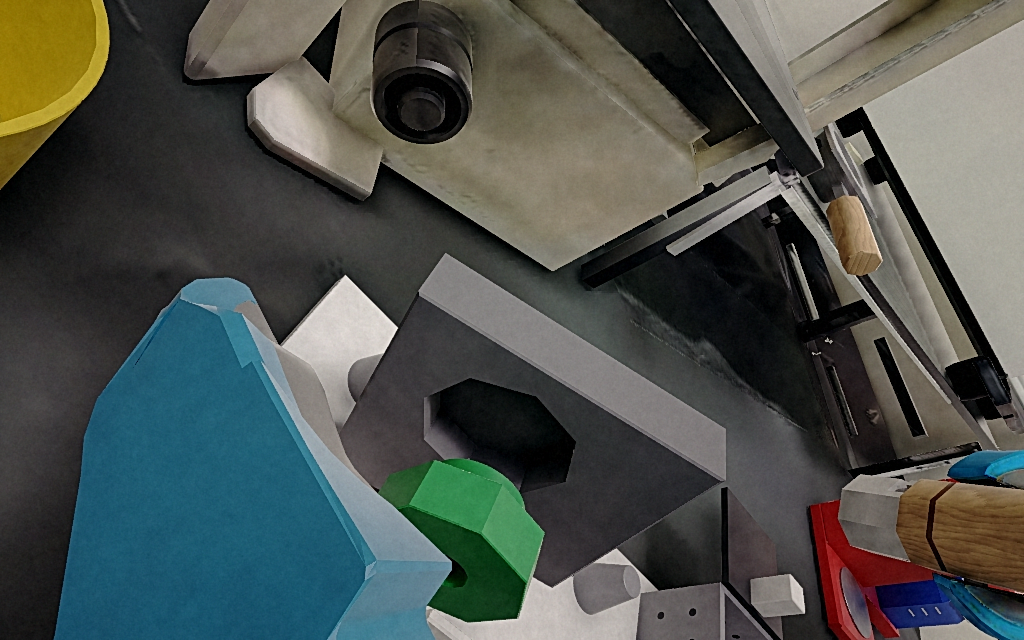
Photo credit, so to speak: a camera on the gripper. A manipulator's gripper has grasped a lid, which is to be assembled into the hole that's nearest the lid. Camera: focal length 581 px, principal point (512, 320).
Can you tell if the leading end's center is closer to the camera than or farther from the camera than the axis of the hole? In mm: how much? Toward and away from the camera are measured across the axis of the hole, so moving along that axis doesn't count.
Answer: 0.4 mm closer
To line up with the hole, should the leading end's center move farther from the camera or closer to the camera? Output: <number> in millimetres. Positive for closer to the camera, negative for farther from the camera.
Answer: -0.4
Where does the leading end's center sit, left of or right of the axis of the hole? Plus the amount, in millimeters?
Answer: 0.5 mm right
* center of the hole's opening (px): (495, 440)
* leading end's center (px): (476, 494)
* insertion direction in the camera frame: [0.27, -0.59, 0.76]
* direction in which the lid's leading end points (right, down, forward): [0.33, -0.55, 0.77]
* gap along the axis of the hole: 19.8 mm
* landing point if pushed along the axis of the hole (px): (497, 440)
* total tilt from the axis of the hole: 4°
